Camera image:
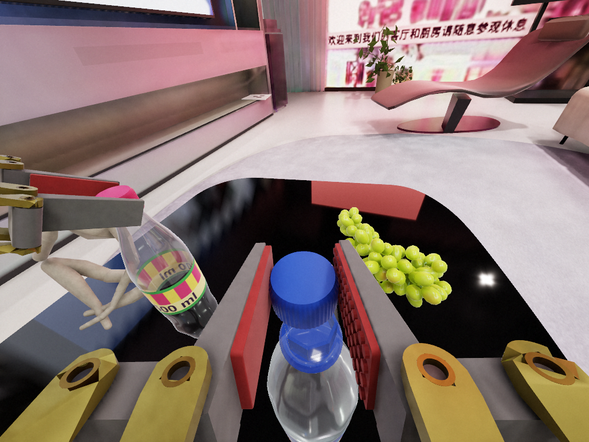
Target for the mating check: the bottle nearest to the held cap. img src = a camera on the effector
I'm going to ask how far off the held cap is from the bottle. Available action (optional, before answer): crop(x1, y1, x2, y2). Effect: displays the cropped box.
crop(230, 220, 390, 380)
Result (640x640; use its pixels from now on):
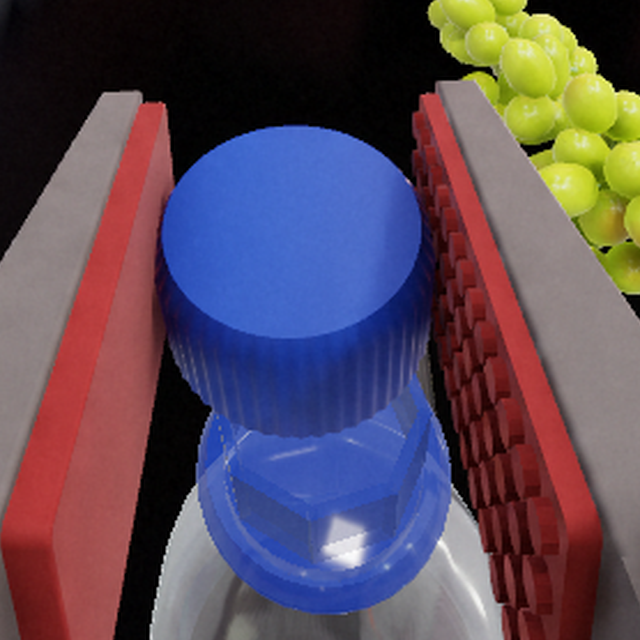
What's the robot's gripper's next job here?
Shift the held cap 2 mm to the right and 8 mm toward the viewer. Then slide it straight on.
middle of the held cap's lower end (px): [297, 306]
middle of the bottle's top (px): [319, 401]
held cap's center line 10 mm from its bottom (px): [293, 254]
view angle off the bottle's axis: 26°
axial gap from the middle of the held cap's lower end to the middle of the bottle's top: 7 mm
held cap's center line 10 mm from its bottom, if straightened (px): [294, 256]
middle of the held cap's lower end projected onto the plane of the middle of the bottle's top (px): [299, 339]
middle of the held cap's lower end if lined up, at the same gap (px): [318, 369]
